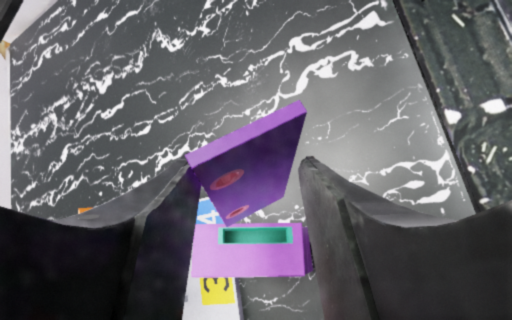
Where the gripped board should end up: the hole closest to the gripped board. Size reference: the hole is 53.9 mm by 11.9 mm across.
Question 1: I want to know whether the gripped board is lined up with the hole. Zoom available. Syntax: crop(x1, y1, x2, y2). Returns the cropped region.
crop(160, 70, 350, 260)
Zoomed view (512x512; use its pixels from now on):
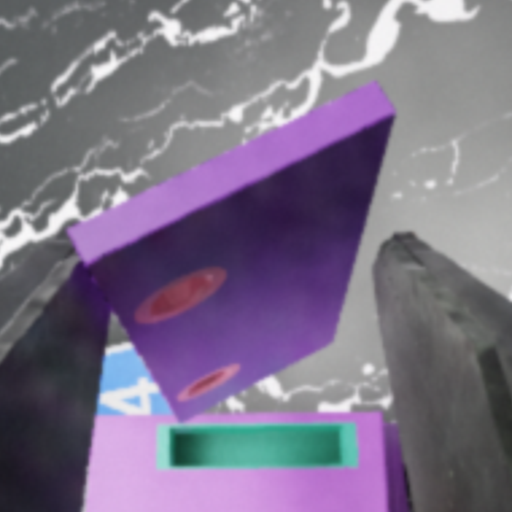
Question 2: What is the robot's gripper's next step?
Twist the gripped board 27.6° clockwise, as seen from its tail end. Shift the gripped board 15 mm down in the image. Then slide it straight in.
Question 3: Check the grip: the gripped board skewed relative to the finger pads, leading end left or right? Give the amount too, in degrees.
0.9° right
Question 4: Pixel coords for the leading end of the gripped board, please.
[252, 373]
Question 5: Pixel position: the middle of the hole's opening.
[256, 445]
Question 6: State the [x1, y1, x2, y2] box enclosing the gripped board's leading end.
[170, 324, 333, 424]
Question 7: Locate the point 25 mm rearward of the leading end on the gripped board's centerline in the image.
[251, 352]
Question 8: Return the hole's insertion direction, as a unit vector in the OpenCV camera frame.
[0.01, 0.35, 0.94]
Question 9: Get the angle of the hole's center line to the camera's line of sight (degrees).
7.5
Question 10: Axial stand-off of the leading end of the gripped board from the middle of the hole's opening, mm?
Can't tell exactly when looking along the axis: roughly 26 to 54 mm. A look from the side would settle it.
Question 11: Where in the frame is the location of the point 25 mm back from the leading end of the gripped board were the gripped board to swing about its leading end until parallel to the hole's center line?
[251, 352]
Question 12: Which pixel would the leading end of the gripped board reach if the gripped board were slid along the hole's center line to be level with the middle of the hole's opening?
[254, 397]
